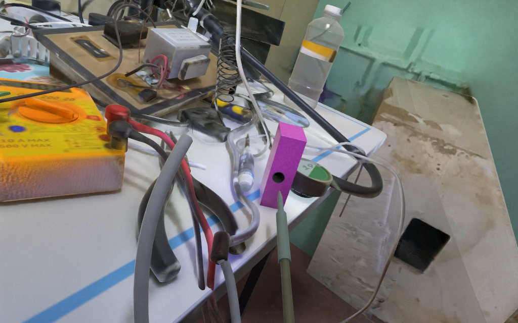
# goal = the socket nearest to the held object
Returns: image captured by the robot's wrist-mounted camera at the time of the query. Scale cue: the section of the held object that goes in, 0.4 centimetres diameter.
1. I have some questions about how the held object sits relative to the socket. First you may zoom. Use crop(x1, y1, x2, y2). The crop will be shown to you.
crop(220, 140, 320, 240)
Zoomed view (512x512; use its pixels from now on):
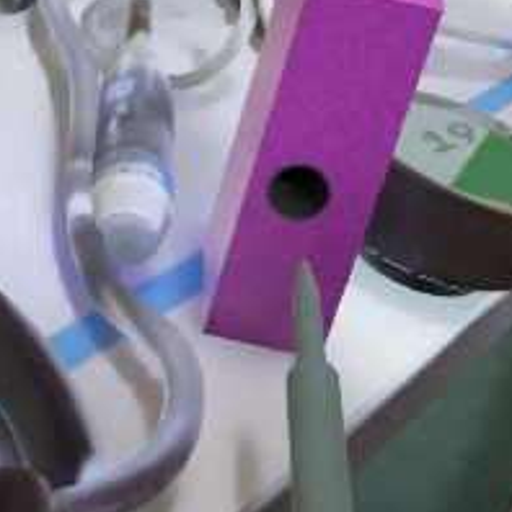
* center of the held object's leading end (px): (303, 263)
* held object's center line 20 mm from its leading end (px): (309, 346)
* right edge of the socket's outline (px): (328, 190)
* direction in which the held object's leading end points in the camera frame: [0.02, -0.50, 0.87]
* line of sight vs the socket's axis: 29 degrees
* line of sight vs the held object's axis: 36 degrees
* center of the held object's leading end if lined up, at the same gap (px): (305, 263)
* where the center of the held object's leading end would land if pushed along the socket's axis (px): (297, 192)
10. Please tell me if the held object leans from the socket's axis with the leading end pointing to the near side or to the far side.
near side
